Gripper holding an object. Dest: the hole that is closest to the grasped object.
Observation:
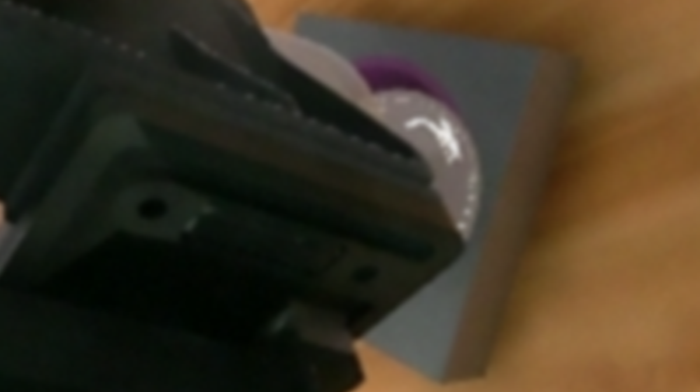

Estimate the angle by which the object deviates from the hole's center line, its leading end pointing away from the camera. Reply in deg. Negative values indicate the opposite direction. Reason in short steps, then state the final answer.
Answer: If it were straight, the object would be seen about 36° from end-on
It's seen about 38° from end-on
Its rear end leans 38 - 36 = 2° further from the camera, so its leading end points nearer to the camera
Answer: -2

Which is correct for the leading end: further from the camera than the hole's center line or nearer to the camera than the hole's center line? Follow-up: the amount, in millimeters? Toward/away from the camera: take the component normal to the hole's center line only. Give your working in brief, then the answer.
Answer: Leading end at (390,189), hole at (363,167)
Gap along the axis ≈ 3.0 mm
Pushed straight in, it lands at (397,190)
Its miss has a component of 35.3 px nearer to the camera
Scale that way ≈ 2.87 px/mm
Offset = 35.3 / 2.87 = 12.3 mm
Answer: Nearer, 12.3 mm

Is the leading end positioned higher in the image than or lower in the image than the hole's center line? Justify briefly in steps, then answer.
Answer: Leading end at (390,189), hole at (363,167)
Gap along the axis ≈ 3.0 mm
Pushed straight in, it lands at (397,190)
Its miss has a component of 19.6 px toward the bottom of the picture
Scale that way ≈ 3.38 px/mm
Offset = 19.6 / 3.38 = 5.8 mm
Answer: Lower
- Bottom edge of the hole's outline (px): (355,268)
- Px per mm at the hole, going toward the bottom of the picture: 3.3
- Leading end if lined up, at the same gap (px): (357,167)
